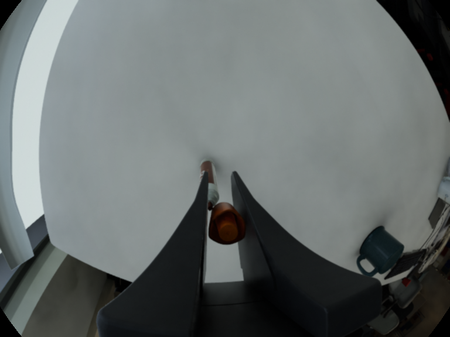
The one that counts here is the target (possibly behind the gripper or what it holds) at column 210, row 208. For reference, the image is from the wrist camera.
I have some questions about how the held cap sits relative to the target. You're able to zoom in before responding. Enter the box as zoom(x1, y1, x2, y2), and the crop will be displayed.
zoom(170, 170, 280, 280)
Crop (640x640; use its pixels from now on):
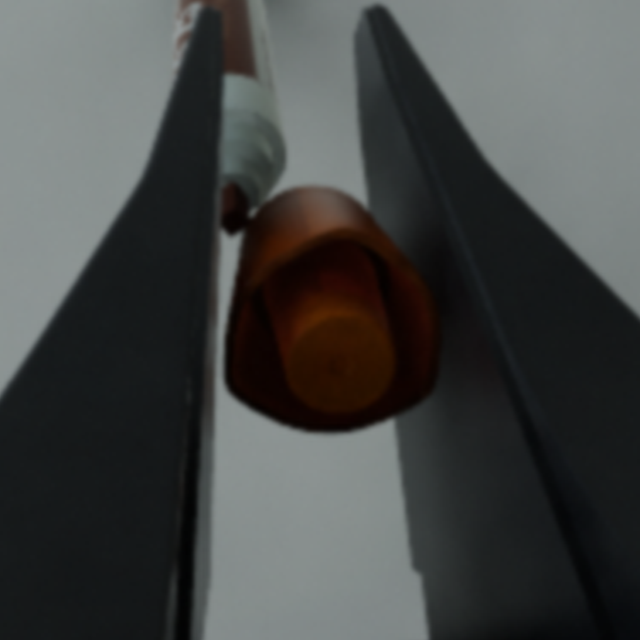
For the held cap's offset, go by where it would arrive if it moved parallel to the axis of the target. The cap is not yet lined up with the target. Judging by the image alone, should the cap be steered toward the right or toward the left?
Toward the left
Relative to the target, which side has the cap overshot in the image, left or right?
Right
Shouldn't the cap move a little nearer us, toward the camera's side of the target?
No
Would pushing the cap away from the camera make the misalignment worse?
No
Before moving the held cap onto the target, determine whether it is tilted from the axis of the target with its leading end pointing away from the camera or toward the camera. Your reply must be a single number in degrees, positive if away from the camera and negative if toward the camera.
13.6
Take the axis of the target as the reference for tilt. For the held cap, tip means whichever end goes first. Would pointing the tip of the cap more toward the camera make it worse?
No
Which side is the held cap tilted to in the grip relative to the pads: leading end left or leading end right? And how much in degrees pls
right, 0.2°
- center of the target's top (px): x=233, y=223
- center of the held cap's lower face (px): x=311, y=252
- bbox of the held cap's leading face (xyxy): [239, 184, 381, 317]
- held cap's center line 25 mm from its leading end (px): x=335, y=347
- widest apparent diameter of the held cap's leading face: 143 px
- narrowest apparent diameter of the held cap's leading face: 133 px
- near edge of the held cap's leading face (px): x=302, y=184
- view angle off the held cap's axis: 19.6°
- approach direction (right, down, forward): [-0.11, -0.31, 0.94]
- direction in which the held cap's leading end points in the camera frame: [-0.09, -0.08, 0.99]
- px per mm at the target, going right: 7.6
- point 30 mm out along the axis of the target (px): x=244, y=365
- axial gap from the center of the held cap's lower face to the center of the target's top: 24.1 mm
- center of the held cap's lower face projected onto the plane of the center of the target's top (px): x=291, y=151
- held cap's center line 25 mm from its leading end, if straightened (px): x=340, y=404
